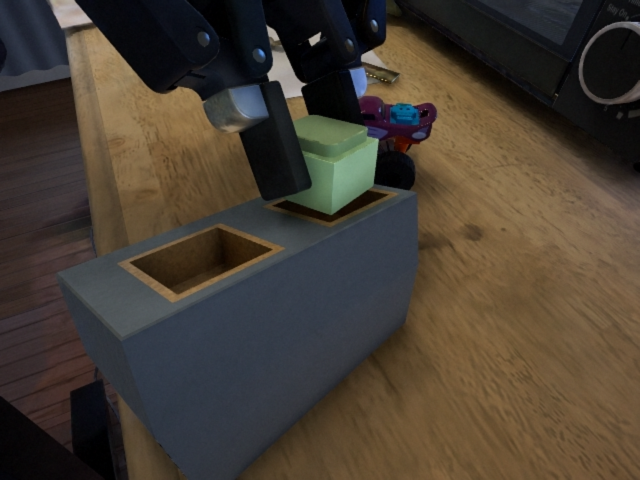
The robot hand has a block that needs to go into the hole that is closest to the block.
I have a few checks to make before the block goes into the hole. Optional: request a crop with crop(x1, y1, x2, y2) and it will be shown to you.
crop(210, 60, 430, 280)
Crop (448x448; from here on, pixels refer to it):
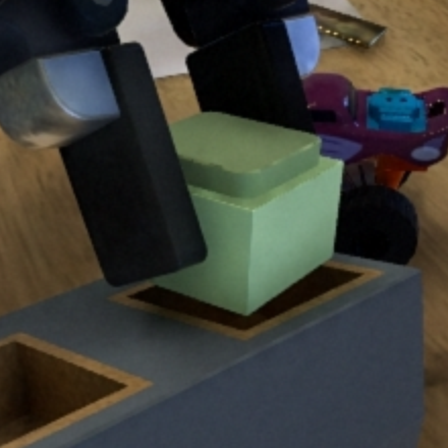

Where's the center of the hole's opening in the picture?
(244, 285)

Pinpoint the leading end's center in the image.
(221, 261)

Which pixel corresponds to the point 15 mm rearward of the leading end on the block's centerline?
(224, 186)

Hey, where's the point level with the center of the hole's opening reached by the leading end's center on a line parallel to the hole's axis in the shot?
(223, 283)

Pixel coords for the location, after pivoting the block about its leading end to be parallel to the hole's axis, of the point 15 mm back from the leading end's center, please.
(212, 184)

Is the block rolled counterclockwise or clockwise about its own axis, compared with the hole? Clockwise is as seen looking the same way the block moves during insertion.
Counterclockwise

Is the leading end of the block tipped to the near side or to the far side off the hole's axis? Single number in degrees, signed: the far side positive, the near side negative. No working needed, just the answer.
7

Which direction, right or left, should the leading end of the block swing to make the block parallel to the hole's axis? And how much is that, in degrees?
Right, 8°

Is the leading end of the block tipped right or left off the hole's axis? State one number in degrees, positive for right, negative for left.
-8

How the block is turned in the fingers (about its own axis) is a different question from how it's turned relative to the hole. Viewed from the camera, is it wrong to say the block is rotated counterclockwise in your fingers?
No

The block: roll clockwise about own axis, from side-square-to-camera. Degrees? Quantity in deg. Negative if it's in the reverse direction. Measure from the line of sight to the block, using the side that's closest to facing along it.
32
